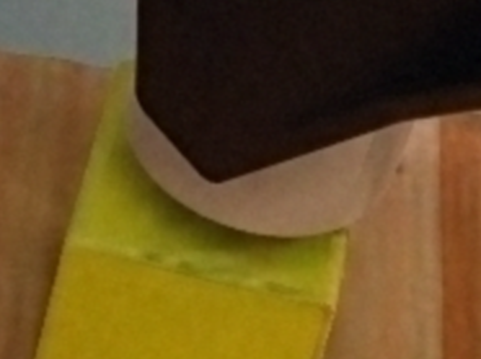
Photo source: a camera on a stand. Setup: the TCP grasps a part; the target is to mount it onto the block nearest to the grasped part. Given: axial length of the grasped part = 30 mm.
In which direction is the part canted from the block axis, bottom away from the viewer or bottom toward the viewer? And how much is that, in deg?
0°
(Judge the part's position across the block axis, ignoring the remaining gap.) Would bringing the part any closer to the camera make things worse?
No
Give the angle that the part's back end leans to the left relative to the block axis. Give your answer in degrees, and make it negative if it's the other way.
-1
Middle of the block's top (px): (226, 175)
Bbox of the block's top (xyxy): [70, 52, 368, 303]
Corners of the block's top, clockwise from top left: (119, 52), (368, 116), (339, 303), (70, 240)
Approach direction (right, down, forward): [-0.35, 0.65, 0.67]
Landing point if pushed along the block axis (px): (249, 177)
